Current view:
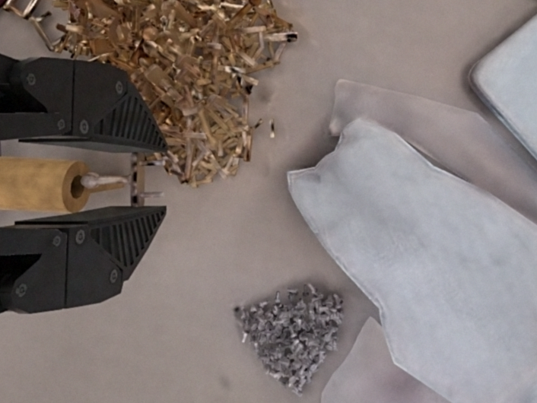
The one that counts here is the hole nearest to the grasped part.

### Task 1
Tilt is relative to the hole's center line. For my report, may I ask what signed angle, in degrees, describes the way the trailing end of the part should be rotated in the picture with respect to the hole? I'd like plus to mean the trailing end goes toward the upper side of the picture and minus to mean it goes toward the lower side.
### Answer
-5°
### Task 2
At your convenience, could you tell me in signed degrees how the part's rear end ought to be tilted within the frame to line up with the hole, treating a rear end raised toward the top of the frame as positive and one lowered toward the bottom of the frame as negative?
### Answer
-5°
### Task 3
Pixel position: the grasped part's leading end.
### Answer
(83, 180)
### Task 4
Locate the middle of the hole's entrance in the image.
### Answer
(77, 186)
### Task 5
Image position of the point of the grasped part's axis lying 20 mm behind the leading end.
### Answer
(123, 179)
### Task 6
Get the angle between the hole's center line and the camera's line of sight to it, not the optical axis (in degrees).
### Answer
60
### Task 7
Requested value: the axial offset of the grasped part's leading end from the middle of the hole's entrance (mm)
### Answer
2.3
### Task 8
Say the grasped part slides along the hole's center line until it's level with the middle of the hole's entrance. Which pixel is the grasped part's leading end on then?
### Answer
(78, 180)
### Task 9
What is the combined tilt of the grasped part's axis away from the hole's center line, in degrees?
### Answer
6
